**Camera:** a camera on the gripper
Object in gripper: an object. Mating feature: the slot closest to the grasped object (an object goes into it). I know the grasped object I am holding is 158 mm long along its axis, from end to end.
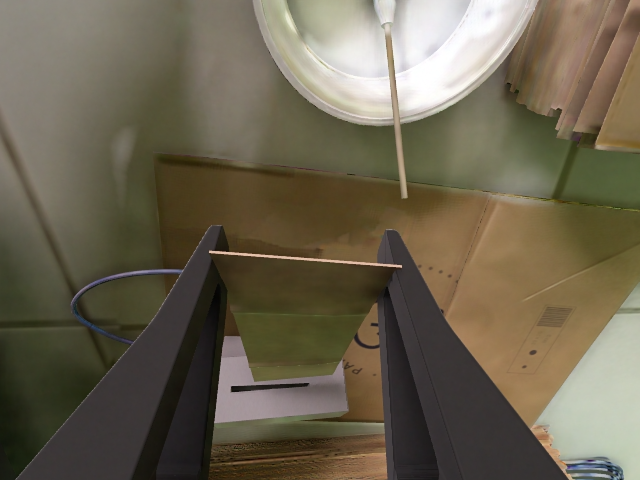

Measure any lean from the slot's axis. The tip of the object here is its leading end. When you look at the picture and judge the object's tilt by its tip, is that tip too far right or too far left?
The tip is too far right.

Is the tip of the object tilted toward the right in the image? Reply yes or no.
yes

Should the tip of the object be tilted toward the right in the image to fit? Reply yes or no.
no

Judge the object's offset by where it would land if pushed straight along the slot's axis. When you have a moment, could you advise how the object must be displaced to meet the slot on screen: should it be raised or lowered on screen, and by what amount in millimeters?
Lowered, 2.0 mm

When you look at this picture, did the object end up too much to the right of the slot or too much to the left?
right
